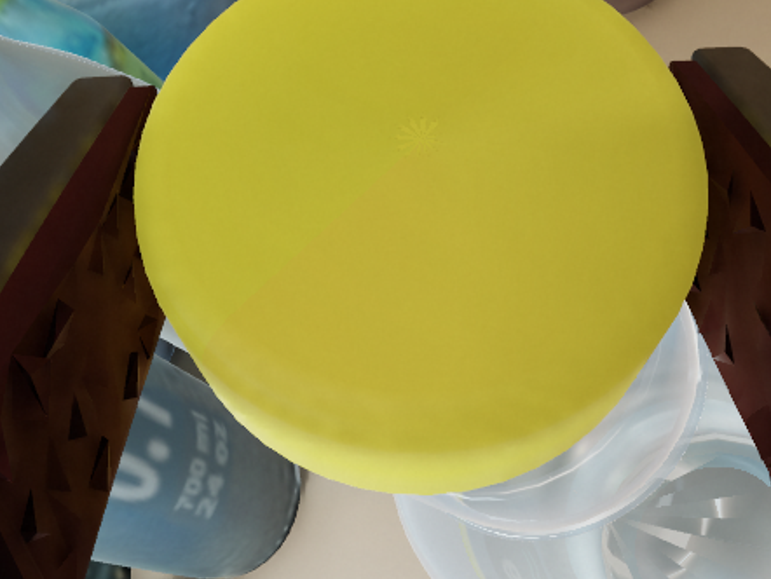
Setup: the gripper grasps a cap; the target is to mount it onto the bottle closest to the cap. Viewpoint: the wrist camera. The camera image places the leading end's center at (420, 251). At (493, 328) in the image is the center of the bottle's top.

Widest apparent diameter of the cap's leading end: 484 px
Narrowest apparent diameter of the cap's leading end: 438 px
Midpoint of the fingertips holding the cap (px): (417, 161)
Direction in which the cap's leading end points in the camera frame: [0.03, 0.56, 0.83]
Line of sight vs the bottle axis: 28°
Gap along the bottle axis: 17.4 mm
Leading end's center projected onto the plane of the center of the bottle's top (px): (490, 322)
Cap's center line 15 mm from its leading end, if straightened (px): (334, 162)

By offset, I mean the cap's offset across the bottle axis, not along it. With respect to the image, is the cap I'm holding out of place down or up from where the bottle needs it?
up

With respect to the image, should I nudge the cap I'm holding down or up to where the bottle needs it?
down

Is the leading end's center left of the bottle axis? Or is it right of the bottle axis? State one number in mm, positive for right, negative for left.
-0.3
